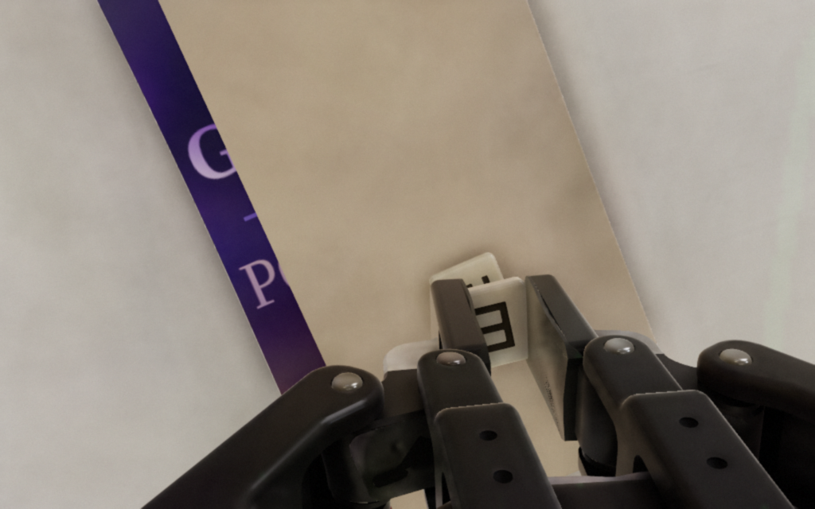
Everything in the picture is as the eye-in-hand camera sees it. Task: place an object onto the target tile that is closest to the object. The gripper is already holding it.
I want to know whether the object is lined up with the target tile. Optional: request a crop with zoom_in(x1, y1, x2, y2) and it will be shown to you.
zoom_in(370, 170, 570, 370)
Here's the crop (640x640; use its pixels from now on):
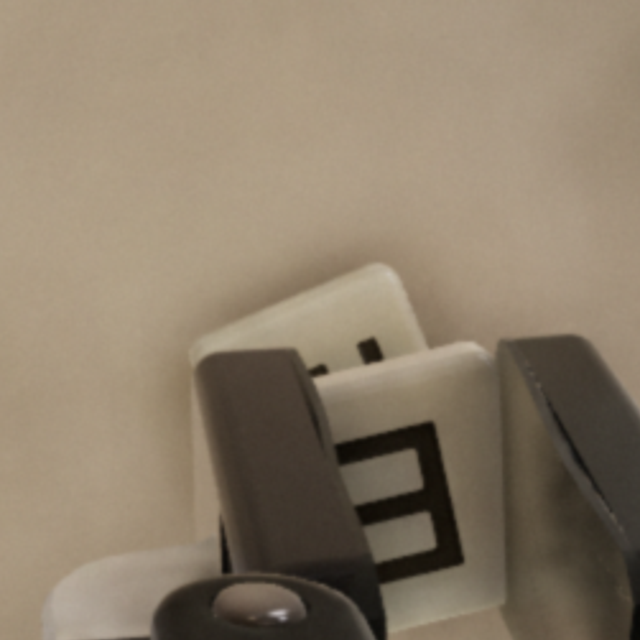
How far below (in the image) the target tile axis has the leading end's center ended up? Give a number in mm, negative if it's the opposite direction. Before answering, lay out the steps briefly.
Leading end at [384, 488], target tile at [333, 408]
Gap along the axis ≈ 25.3 mm
Pushed straight on, it lands at [334, 420]
Its miss has a component of 11.9 px down in the image
Scale that way ≈ 11.43 px/mm
Offset = 11.9 / 11.43 = 1.0 mm
Answer: +1.0
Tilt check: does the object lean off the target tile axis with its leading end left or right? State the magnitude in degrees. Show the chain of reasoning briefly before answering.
Leading end at [384, 488]
10 mm back along its center line: [408, 520]
If it were straight, that would be at [408, 521]
The difference has a component of 0.6 px right
At about 13.95 px/mm, that's 0.6 / 13.95 = 0.0 mm
Its rear end leans asin(0.0 / 10) = 0° that way
Answer: 0°
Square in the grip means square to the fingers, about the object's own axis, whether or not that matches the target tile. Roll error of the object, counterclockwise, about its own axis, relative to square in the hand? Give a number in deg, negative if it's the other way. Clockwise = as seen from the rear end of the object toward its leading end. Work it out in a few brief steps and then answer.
Across its leading end, its midline runs from [260, 518] to [508, 458]
Square in the fingers, that would run from [257, 496] to [510, 480]
So it's rolled about 10° counterclockwise
Answer: +10
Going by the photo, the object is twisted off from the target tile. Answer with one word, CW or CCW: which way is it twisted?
CW
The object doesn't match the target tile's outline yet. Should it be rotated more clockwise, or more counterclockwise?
It should be rotated more counterclockwise.
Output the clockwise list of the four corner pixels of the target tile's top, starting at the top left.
[185, 351], [394, 261], [478, 464], [272, 553]
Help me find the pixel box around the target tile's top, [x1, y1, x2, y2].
[185, 261, 478, 553]
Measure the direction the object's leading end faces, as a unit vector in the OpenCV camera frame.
[-0.06, -0.13, 0.99]
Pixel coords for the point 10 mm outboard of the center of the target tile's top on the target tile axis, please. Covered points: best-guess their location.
[351, 432]
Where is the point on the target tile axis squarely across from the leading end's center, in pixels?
[382, 475]
